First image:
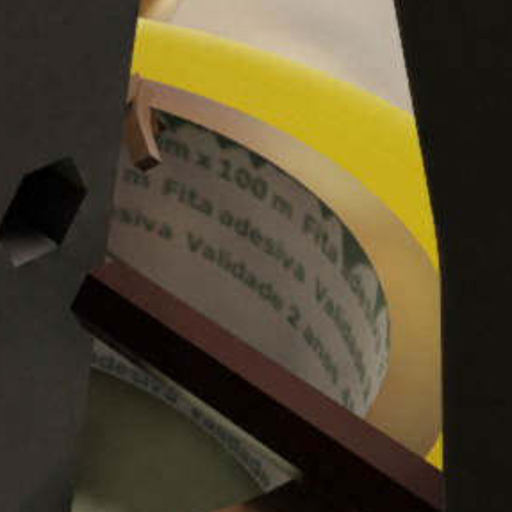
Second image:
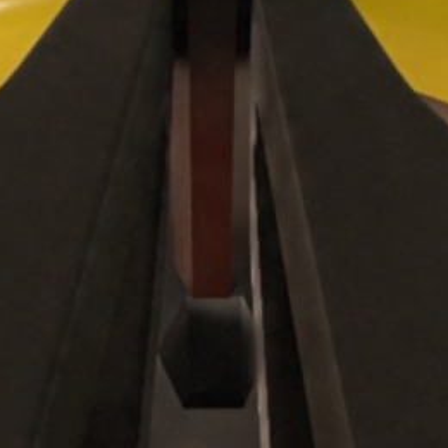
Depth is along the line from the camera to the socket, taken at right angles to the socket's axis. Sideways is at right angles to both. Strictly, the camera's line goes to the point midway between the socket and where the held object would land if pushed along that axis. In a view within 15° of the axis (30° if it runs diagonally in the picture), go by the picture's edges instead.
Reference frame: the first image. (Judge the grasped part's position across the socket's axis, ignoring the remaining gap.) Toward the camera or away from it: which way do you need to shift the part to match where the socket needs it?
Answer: Toward
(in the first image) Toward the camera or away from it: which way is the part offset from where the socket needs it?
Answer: Away
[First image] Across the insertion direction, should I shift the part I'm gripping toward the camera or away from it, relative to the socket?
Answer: I should shift it toward the camera.
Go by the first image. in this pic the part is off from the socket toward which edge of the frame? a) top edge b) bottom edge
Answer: b
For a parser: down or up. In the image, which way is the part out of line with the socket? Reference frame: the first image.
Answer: down
